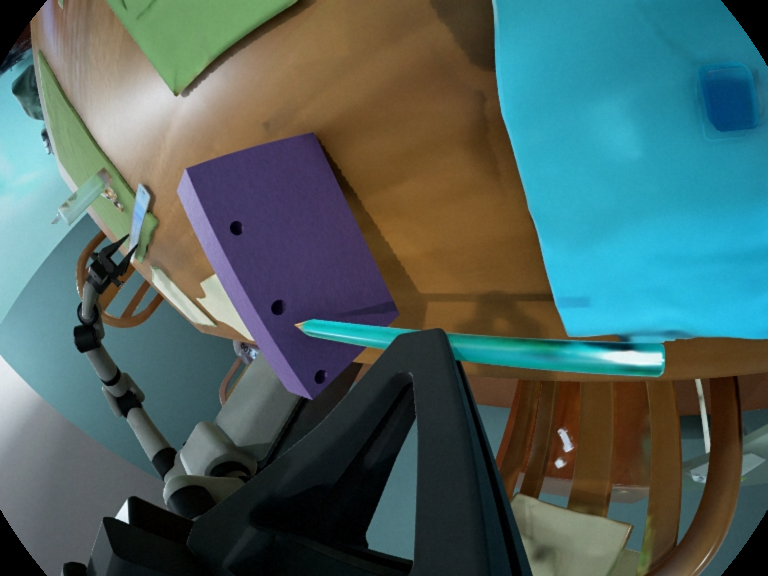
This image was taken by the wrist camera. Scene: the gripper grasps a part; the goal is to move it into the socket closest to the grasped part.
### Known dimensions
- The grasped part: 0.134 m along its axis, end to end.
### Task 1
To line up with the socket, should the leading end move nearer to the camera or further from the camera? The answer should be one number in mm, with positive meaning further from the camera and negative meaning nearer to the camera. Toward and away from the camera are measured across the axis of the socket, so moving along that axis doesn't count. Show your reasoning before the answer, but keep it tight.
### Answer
Leading end at [294, 324], socket at [278, 307]
Gap along the axis ≈ 9.1 mm
Pushed straight in, it lands at [285, 325]
Its miss has a component of 5.8 px further from the camera
Scale that way ≈ 1.85 px/mm
Offset = 5.8 / 1.85 = 3.1 mm
Answer: -3.1
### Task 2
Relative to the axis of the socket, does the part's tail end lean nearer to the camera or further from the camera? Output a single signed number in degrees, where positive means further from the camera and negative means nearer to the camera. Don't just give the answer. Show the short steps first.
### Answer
If it were straight, the part would be seen about 28° from end-on
It's seen about 31° from end-on
Its tail end leans 31 - 28 = 3° further from the camera, so its leading end points nearer to the camera
Answer: +3
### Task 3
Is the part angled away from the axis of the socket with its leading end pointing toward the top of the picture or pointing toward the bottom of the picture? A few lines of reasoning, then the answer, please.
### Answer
Leading end at [294, 324]
50 mm back along its center line: [373, 336]
If it were straight, that would be at [368, 322]
The difference has a component of 14.2 px toward the bottom of the picture
At about 3.03 px/mm, that's 14.2 / 3.03 = 4.7 mm
Its tail end leans asin(4.7 / 50) = 5° that way, so its leading end points toward the top of the picture
Answer: Up
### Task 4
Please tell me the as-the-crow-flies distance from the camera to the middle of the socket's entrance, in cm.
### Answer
14.7 cm
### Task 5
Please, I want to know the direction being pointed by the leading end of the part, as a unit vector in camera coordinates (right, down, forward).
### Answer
[-0.74, 0.01, 0.68]
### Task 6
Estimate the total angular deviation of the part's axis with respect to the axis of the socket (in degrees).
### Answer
6
